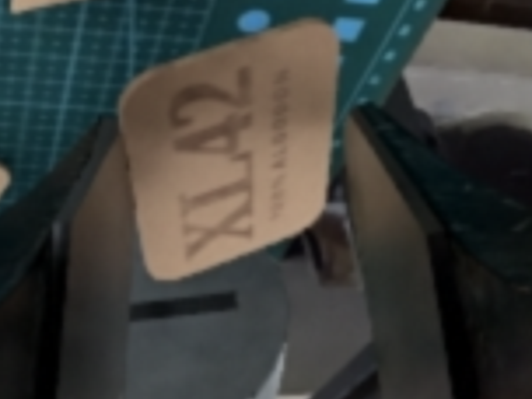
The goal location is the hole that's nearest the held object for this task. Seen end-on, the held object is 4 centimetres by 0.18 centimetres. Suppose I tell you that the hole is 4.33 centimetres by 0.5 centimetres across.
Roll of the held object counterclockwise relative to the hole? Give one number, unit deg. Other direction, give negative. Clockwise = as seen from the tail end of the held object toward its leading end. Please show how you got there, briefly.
Across its leading end, its midline runs from [163, 280] to [308, 225]
Matched to the hole, that would run from [158, 262] to [316, 241]
So it's rolled about 16° counterclockwise
Answer: 16

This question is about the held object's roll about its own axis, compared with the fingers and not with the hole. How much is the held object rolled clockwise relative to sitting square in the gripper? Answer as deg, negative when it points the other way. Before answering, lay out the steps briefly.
Across its leading end, its midline runs from [163, 280] to [308, 225]
Square in the fingers, that would run from [158, 256] to [317, 248]
So it's rolled about 22° counterclockwise
Answer: -22

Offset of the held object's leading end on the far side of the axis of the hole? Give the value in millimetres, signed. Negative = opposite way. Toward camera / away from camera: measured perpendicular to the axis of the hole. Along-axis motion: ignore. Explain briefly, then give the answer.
Leading end at [237, 252], hole at [152, 310]
Gap along the axis ≈ 34.8 mm
Pushed straight in, it lands at [237, 316]
Its miss has a component of 14.6 px closer to the camera
Scale that way ≈ 3.64 px/mm
Offset = 14.6 / 3.64 = 4.0 mm
Answer: -4.0

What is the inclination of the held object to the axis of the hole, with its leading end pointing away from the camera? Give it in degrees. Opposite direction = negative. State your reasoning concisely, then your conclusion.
If it were straight, the held object would be seen about 27° from end-on
It's seen about 34° from end-on
Its tail end leans 34 - 27 = 7° farther from the camera, so its leading end points closer to the camera
Answer: -7

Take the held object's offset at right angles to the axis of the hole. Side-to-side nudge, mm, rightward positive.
-20.7 mm

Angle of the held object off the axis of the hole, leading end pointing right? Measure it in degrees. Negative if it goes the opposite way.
0

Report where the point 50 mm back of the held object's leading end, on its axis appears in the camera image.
[233, 85]

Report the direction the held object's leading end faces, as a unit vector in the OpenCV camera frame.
[0.09, 0.74, 0.66]

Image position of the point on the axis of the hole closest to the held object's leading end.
[139, 246]
